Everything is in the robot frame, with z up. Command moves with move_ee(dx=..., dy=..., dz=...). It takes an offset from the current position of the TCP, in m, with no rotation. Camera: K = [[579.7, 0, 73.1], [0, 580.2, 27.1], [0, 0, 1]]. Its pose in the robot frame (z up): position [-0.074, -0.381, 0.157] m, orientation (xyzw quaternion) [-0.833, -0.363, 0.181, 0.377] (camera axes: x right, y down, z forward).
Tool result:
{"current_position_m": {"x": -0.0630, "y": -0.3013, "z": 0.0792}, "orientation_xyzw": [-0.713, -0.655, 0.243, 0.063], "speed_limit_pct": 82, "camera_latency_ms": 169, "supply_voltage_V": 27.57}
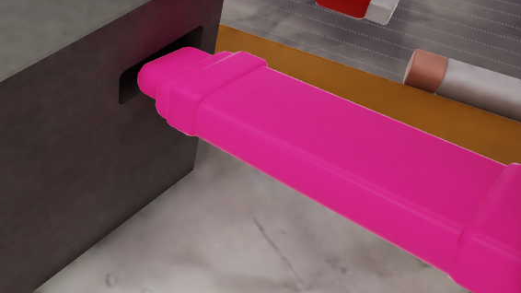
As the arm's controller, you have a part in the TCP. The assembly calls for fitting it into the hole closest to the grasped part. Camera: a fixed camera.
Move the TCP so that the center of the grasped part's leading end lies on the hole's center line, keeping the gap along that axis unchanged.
move_ee(dx=0.0002, dy=0.0023, dz=-0.0023)
